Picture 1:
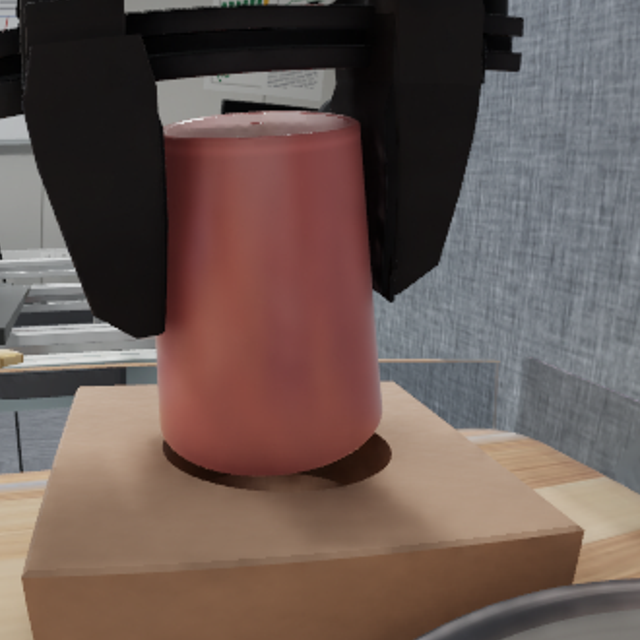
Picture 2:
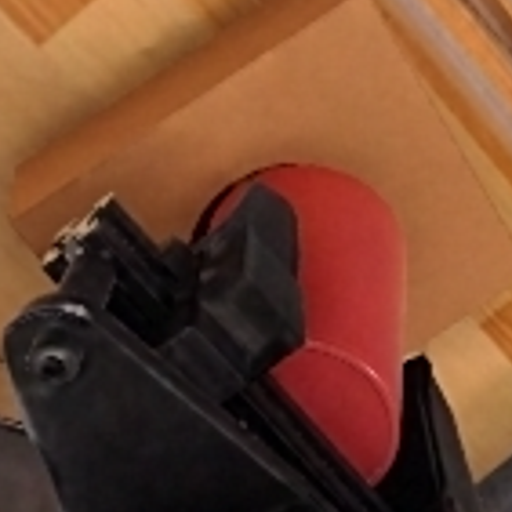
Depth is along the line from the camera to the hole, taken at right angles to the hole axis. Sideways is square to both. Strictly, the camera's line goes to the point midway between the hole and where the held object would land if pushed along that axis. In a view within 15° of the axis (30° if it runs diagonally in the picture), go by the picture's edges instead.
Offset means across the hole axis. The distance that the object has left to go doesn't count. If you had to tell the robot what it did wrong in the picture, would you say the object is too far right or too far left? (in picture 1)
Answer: I'd say it's too far left.
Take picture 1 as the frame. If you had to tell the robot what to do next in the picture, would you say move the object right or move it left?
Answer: I'd say move it right.
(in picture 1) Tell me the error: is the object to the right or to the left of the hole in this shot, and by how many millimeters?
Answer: To the left, 1.5 millimeters
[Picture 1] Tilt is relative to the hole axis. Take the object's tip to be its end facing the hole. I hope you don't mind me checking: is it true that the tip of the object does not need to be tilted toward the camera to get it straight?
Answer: No
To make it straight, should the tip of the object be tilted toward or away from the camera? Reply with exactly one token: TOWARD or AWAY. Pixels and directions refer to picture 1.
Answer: TOWARD
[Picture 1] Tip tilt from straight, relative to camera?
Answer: 14° away from the camera.
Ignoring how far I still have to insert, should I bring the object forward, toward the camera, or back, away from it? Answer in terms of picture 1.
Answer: I should bring it forward.
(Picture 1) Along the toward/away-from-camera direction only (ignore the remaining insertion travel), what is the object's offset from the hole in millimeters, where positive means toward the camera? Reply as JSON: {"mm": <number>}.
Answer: {"mm": -3.5}
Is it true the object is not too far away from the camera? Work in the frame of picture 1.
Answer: No
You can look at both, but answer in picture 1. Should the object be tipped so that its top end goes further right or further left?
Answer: right
